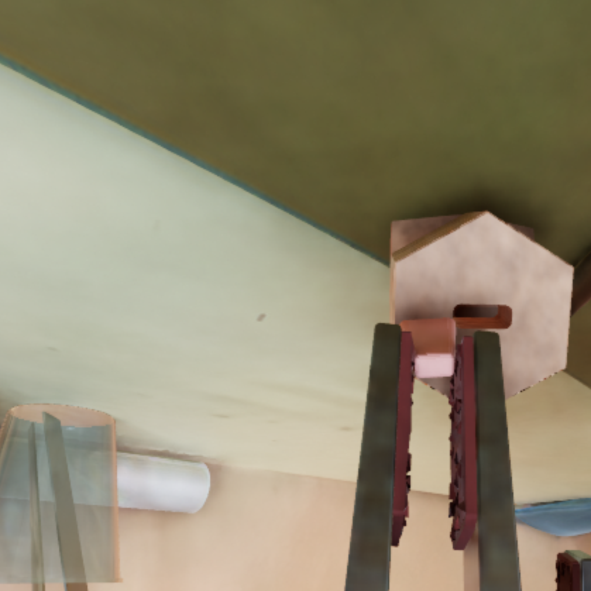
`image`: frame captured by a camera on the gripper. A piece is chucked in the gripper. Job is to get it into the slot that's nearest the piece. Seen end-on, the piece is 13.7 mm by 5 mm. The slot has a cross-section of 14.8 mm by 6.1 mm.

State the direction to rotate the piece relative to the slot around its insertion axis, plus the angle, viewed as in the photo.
clockwise, 5°
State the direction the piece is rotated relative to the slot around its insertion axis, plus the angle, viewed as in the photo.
counterclockwise, 5°
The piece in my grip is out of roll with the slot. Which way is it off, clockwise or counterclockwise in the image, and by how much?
Counterclockwise, by 5°.
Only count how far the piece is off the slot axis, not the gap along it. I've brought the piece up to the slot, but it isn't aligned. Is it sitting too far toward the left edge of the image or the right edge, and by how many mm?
The left edge, 13.9 mm
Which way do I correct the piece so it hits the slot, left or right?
right
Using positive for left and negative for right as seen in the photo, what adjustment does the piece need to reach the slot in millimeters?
-13.9 mm
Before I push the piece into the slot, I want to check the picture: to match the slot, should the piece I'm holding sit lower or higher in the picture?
higher
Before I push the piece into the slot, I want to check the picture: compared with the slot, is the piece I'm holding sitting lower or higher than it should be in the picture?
lower
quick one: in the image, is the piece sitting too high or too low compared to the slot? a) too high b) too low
b
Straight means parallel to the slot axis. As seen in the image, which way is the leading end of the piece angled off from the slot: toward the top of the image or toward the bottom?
top
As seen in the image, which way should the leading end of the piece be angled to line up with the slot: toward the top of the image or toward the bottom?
bottom
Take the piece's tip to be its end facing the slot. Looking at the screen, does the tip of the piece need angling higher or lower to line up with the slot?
Lower
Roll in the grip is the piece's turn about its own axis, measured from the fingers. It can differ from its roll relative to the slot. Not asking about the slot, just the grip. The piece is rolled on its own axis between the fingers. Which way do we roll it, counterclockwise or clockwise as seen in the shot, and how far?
Clockwise, 8°
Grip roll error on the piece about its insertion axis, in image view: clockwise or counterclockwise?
counterclockwise
